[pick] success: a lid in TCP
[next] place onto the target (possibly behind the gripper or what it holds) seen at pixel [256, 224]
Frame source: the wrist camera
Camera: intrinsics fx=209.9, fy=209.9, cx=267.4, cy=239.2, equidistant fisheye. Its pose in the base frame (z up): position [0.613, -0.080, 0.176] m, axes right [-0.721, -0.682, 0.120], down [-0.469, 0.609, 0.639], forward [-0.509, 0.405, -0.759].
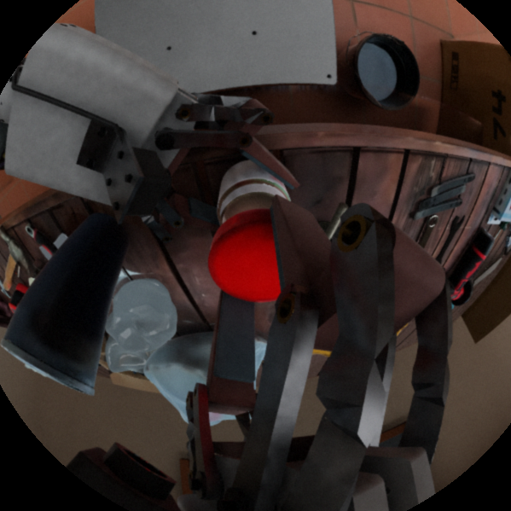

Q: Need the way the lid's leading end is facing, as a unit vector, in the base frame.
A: [-0.11, 0.04, -0.99]
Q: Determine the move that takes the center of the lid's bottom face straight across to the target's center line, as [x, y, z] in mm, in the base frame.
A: [-2.8, 3.4, 0.0]
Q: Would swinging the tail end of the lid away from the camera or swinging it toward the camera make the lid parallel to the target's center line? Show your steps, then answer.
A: Leading end at [261, 253]
10 mm back along its center line: [262, 265]
If it were straight, that would be at [263, 266]
The difference has a component of 1.4 px toward the camera
At about 1.29 px/mm, that's 1.4 / 1.29 = 1.1 mm
Its tail end leans asin(1.1 / 10) = 6° that way, so its leading end points away from the camera
Final answer: Away
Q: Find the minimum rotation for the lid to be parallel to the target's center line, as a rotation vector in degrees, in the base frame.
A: [-2, -6, 0]
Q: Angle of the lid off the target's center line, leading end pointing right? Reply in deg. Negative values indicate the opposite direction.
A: +3
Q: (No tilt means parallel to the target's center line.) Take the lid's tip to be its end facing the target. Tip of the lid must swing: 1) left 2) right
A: 1
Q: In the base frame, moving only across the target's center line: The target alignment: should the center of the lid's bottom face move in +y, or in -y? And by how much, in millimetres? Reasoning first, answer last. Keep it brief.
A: Move right ≈ -0.7 mm, along [-0.67, -0.74, 0.00]
Move away from the camera ≈ 4.3 mm, along [-0.74, 0.67, 0.00]
y: -0.7 × -0.74 + 4.3 × 0.67 = 3.4 mm
Final answer: +y, 3.4 mm
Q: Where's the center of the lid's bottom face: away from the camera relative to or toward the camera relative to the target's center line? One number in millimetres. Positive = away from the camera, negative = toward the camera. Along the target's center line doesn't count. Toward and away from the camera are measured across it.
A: -4.3
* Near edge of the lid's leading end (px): [255, 208]
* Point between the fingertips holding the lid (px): [260, 251]
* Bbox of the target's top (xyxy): [220, 192, 292, 250]
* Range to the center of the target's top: 14.6 cm
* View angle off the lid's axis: 38°
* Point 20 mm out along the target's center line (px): [258, 243]
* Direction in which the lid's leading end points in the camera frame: [-0.07, -0.56, 0.83]
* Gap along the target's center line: 34.2 mm
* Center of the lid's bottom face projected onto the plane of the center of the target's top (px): [256, 219]
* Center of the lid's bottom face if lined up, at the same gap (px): [260, 259]
